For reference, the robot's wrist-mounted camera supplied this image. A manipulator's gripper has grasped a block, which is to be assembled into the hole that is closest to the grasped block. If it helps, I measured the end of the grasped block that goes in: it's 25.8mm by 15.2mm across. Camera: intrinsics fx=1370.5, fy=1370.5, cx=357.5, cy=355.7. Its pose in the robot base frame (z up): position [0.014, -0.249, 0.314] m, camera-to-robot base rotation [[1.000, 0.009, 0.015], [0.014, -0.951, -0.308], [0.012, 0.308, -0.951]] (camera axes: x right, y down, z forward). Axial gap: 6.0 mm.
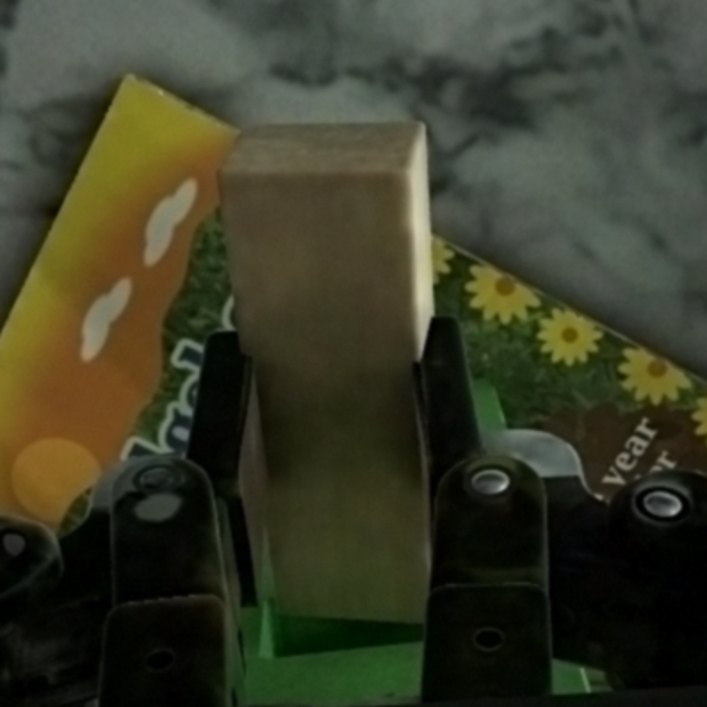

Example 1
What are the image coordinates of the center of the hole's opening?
(357, 616)
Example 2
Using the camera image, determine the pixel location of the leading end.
(362, 590)
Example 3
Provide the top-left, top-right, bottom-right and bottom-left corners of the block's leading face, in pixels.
(295, 556), (447, 563), (435, 626), (275, 618)
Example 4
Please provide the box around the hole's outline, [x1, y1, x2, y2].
[257, 575, 458, 661]
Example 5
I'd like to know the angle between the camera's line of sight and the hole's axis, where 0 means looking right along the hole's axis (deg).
61°
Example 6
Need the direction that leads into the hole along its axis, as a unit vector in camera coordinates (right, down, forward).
[0.13, 0.94, 0.31]
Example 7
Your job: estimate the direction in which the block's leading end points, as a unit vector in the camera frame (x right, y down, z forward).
[0.09, 0.85, 0.52]
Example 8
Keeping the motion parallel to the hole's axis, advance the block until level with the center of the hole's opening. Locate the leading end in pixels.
(367, 623)
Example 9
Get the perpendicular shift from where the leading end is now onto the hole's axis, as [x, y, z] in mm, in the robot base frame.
[-1.6, -0.2, -2.7]
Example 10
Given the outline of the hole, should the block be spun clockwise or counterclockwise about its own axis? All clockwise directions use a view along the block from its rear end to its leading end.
Counterclockwise
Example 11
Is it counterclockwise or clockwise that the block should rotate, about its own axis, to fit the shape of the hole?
Counterclockwise
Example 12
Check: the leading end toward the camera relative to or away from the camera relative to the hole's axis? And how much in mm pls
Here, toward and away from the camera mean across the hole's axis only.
Toward, 2.8 mm
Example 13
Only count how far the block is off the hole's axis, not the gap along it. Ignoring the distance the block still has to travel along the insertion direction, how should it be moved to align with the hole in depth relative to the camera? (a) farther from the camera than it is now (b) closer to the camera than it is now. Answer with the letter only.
a
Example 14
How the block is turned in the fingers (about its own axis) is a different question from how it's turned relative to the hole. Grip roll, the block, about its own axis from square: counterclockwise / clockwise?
Clockwise
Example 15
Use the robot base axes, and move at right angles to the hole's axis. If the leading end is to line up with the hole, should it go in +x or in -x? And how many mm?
-x, 1.6 mm
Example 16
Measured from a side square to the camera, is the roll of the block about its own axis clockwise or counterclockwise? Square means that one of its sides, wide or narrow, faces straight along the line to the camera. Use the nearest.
Clockwise
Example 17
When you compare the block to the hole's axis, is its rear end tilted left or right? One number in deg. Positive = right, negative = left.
1
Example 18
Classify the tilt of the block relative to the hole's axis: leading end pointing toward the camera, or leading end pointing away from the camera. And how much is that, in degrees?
Away, 14°
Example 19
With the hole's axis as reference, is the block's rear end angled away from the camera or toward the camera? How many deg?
Toward, 14°
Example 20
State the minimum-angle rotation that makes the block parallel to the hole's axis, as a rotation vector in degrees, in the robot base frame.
[-13, -2, 2]
